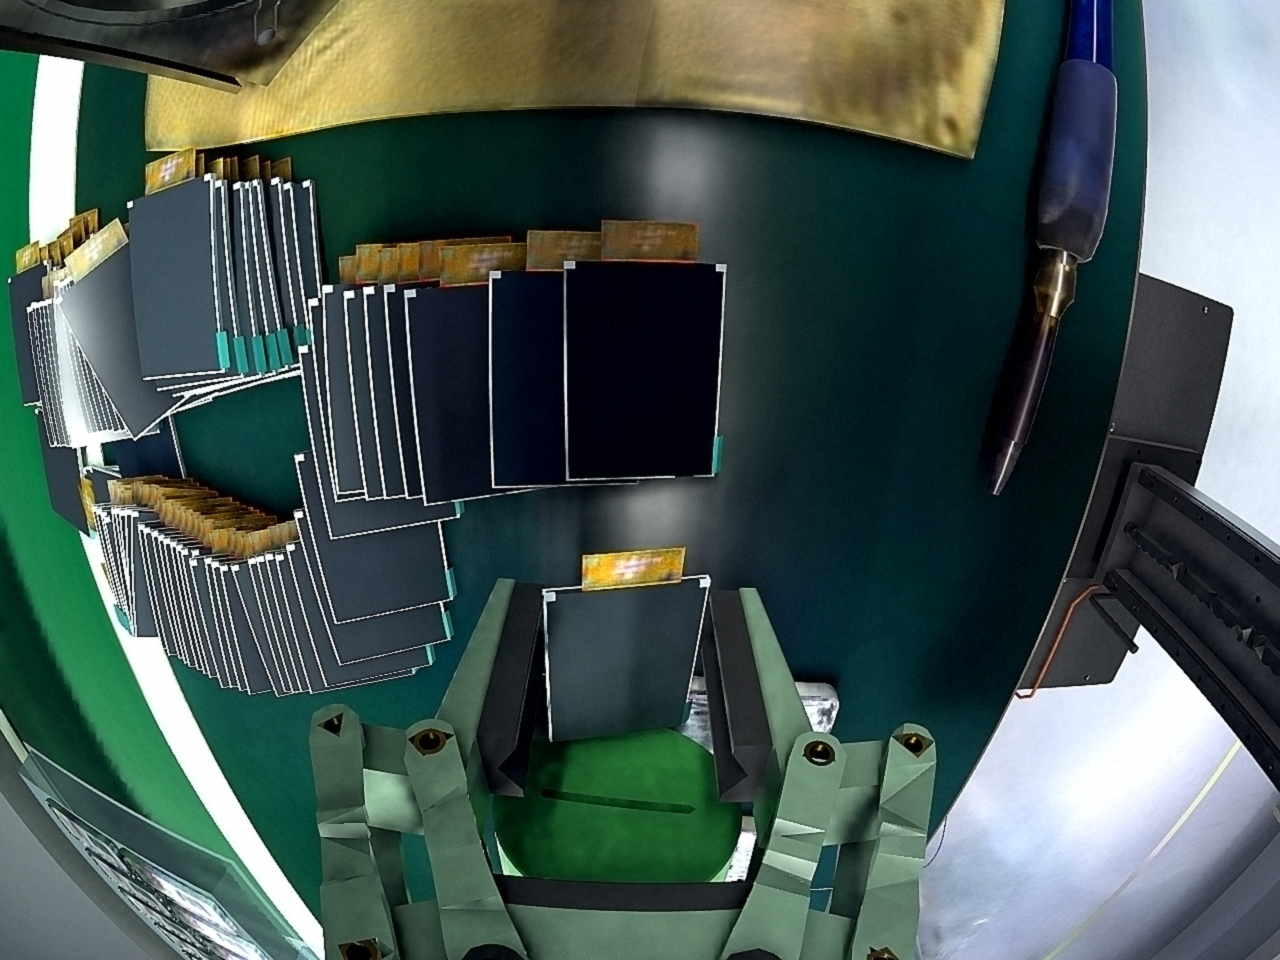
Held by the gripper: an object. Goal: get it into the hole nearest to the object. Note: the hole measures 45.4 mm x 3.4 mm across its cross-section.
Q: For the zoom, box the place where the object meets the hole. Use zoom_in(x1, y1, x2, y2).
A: zoom_in(420, 460, 850, 890)
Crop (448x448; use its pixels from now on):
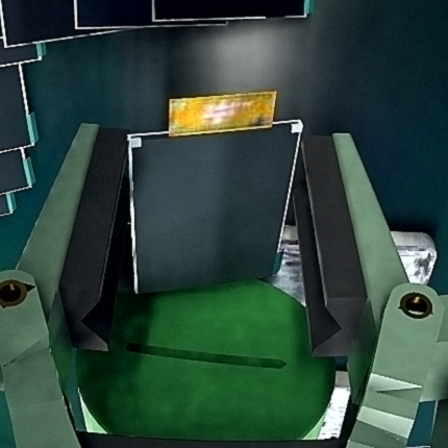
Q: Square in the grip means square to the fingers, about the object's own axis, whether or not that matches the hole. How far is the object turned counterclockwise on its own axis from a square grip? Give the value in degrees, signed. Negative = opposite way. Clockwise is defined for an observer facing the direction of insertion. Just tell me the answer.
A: 13
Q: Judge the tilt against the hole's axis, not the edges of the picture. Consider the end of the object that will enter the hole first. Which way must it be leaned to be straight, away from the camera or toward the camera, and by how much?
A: Toward the camera, 7°
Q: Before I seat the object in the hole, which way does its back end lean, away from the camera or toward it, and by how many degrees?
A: Toward the camera, by 7 degrees.
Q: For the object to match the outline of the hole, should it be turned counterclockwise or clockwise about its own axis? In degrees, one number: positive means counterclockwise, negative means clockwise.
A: -19
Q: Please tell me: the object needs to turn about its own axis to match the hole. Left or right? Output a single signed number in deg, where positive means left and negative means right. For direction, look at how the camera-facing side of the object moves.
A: 19
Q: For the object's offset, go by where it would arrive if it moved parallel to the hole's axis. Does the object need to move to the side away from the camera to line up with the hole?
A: No
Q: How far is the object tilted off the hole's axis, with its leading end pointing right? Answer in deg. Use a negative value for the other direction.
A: 0
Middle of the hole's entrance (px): (206, 357)
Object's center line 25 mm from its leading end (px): (212, 230)
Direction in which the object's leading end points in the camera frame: [-0.06, 0.87, 0.48]
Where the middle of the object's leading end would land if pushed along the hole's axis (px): (208, 297)
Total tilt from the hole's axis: 7°
